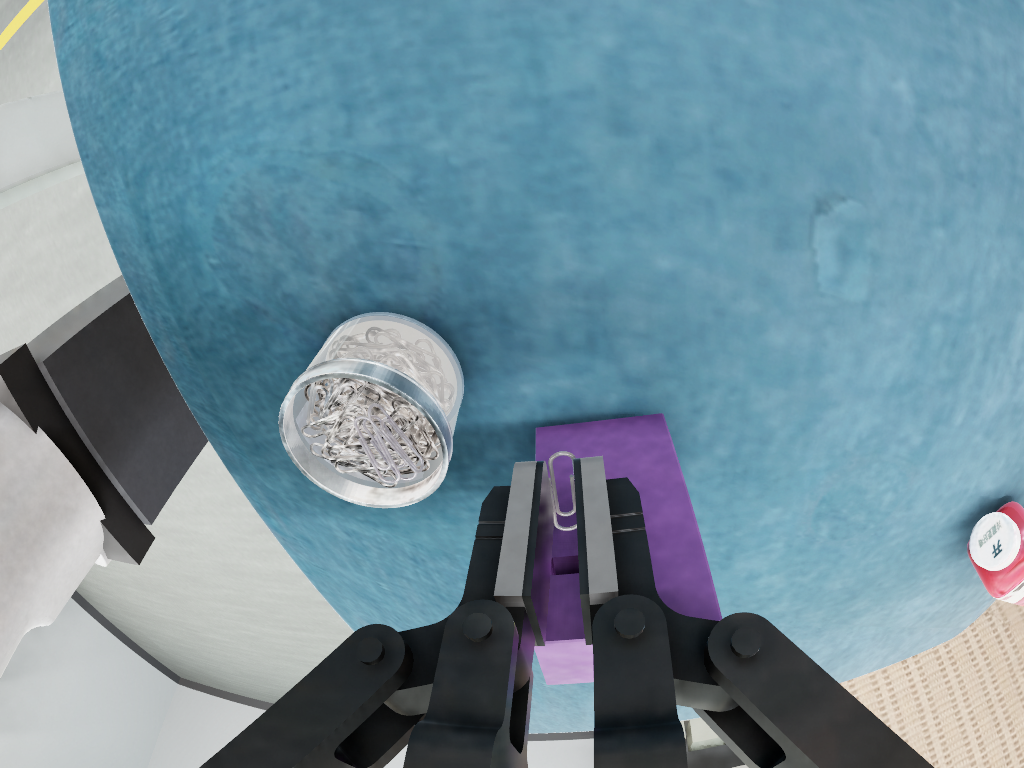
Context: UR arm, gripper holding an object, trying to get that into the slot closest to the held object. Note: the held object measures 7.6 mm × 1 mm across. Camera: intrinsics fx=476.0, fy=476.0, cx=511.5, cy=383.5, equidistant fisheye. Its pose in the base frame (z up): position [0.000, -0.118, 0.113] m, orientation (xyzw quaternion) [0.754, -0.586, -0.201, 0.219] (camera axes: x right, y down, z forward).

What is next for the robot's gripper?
Twist the object 3° clockwise, as seen from its rear end. Then slide it straight in.
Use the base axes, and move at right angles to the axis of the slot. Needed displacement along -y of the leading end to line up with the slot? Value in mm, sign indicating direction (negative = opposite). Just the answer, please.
-1
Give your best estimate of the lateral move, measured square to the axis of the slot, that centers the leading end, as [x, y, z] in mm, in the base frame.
[-0.2, 0.5, 0.7]
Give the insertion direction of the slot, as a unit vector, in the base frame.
[-0.92, -0.39, 0.00]
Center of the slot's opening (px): (571,564)
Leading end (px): (569,529)
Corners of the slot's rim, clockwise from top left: (549,557), (593,553), (594,571), (549,575)
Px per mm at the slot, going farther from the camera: 2.8
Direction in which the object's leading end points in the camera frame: [0.16, 0.82, 0.55]
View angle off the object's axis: 38°
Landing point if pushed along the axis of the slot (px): (573,562)
